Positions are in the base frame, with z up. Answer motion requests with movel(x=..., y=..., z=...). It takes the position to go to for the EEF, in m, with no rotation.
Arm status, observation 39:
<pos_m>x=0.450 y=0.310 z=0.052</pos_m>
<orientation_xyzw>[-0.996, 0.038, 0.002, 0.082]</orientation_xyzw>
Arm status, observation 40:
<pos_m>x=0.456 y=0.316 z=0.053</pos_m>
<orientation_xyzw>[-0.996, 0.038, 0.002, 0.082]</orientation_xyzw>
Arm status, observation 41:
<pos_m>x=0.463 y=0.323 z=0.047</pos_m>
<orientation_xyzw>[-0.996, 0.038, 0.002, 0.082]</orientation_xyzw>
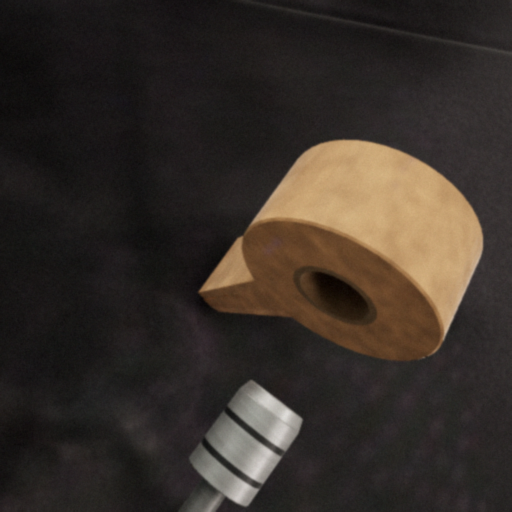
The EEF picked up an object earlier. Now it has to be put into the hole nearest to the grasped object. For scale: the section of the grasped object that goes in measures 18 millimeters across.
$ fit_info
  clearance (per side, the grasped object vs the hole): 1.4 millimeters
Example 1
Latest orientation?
[-0.996, 0.038, 0.002, 0.082]

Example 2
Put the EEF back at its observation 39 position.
movel(x=0.450, y=0.310, z=0.052)
